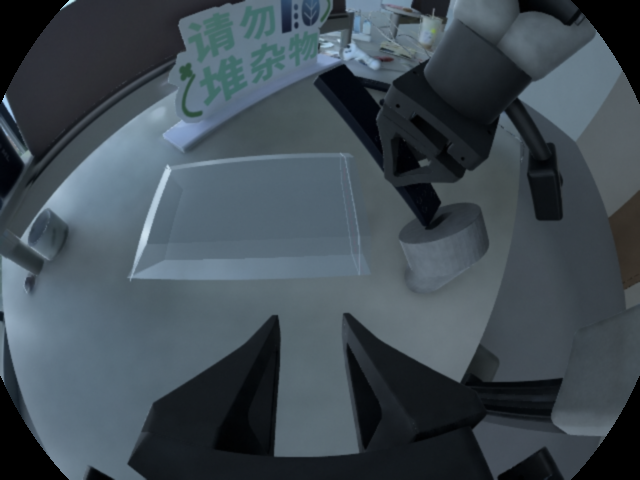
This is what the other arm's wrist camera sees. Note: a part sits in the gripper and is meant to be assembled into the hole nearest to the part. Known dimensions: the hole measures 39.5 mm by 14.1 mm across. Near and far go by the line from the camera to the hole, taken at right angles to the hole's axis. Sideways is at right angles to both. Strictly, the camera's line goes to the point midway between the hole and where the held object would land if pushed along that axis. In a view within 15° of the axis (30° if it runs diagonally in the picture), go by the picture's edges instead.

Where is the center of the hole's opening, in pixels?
(438, 220)

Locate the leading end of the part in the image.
(432, 214)

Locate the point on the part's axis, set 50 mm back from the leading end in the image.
(407, 175)

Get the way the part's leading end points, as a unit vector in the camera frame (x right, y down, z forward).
[0.64, 0.71, 0.30]

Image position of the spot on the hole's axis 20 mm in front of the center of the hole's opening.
(432, 202)

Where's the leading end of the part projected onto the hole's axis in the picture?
(436, 214)

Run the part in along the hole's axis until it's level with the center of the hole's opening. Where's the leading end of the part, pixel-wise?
(434, 220)

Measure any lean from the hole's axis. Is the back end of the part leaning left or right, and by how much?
Left, 8.9°

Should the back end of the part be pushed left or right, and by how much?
Right, 8.9°

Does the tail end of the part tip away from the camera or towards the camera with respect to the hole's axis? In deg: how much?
towards, 12.5°

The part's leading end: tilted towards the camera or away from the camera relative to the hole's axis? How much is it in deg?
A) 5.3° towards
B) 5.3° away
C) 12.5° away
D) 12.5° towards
C

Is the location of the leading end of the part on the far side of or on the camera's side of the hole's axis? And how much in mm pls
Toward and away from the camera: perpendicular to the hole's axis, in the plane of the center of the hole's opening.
Hard to tell from this view: somewhere between 3.0 mm to the camera's side and 11.0 mm to the far side. A closer look or another angle would help.

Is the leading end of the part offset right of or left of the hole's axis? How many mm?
left, 4.6 mm

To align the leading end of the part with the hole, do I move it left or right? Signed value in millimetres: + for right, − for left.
4.6

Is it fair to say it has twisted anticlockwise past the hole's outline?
Yes

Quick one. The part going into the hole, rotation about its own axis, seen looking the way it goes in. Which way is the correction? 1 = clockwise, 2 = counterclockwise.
1

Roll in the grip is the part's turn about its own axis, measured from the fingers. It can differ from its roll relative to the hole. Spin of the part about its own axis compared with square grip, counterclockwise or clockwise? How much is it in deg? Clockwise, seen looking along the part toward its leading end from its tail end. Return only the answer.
counterclockwise, 0.4°
